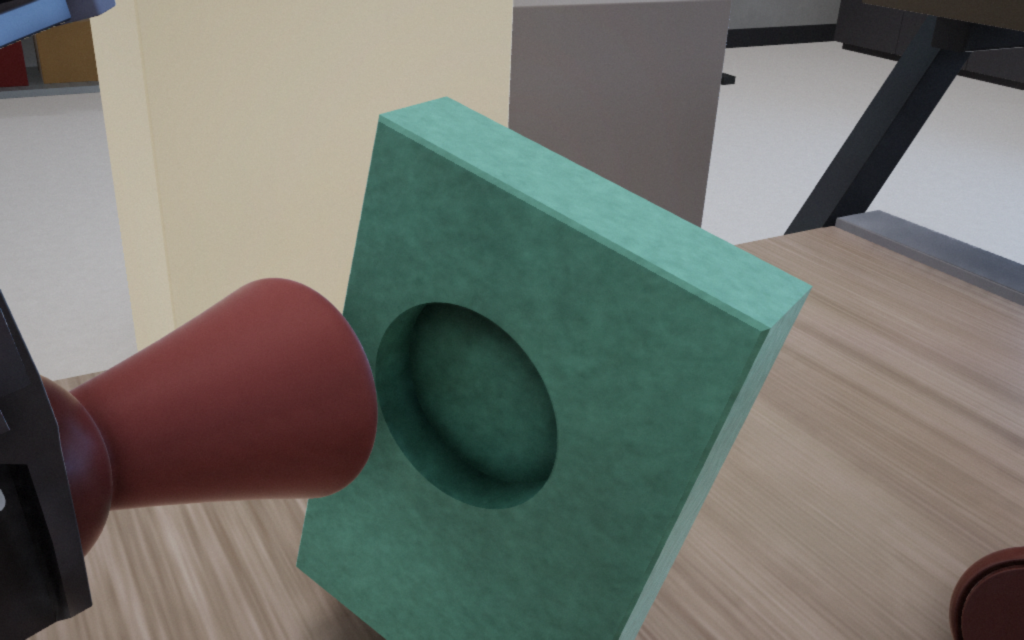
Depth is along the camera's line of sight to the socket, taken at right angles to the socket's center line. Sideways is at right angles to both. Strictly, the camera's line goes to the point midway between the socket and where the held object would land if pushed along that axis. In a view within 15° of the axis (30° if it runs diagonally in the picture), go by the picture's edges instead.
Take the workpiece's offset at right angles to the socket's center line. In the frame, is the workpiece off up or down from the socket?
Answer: up

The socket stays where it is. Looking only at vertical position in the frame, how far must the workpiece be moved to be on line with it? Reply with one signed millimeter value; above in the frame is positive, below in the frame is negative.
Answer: -18.3 mm

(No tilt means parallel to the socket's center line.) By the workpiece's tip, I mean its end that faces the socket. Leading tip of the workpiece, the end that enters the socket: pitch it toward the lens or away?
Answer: Toward the lens

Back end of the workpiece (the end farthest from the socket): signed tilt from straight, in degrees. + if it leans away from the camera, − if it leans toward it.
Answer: -5°

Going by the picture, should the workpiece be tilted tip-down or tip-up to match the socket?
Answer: tip-up

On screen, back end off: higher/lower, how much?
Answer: Higher, 7°

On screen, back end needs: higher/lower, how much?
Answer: Lower, 7°

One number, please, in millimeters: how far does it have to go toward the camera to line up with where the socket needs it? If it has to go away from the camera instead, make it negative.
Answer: +13.0 mm

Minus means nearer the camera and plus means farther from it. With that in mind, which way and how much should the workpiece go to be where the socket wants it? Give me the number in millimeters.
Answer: -13.0 mm
